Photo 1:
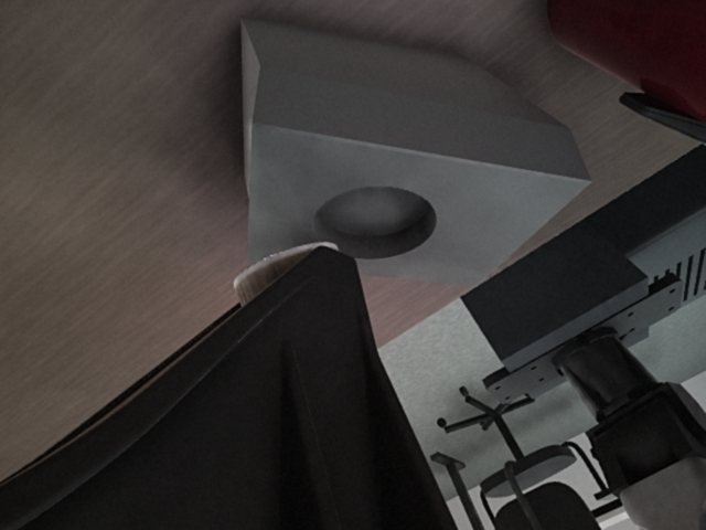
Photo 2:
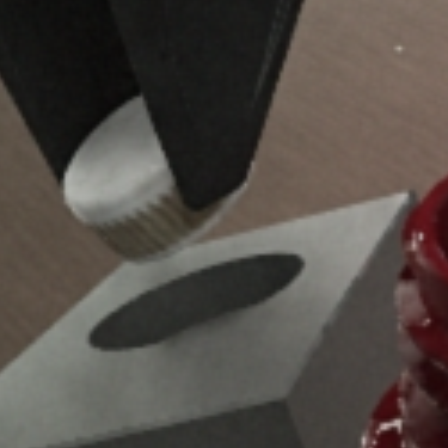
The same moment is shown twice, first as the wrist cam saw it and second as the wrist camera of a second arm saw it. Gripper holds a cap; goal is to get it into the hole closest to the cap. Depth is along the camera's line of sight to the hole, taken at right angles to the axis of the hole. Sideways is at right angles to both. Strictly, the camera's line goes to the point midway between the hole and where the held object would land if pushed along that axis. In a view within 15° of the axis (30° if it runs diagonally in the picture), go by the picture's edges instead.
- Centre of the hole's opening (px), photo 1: (374,227)
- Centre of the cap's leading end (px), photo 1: (286,266)
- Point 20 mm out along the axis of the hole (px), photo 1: (377,288)
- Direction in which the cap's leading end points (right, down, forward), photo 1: [-0.38, -0.90, 0.20]
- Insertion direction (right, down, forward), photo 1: [-0.02, -0.87, 0.50]
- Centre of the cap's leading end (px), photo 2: (184,198)
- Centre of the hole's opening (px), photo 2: (197,298)
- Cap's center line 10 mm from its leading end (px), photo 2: (148,161)
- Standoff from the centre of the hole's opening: 11.7 mm
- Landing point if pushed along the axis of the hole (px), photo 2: (207,257)
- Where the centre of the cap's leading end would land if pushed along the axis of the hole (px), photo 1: (288,231)
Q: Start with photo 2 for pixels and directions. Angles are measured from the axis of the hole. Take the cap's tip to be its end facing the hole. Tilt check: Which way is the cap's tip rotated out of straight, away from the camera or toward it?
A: The tip is rotated 18° away from the camera.
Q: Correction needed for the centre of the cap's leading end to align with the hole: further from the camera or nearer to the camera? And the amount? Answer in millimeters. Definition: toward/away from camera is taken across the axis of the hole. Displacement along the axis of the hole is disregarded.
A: Nearer, 24.8 mm
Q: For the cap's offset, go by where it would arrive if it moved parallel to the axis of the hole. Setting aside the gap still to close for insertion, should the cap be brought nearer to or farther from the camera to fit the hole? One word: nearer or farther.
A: nearer
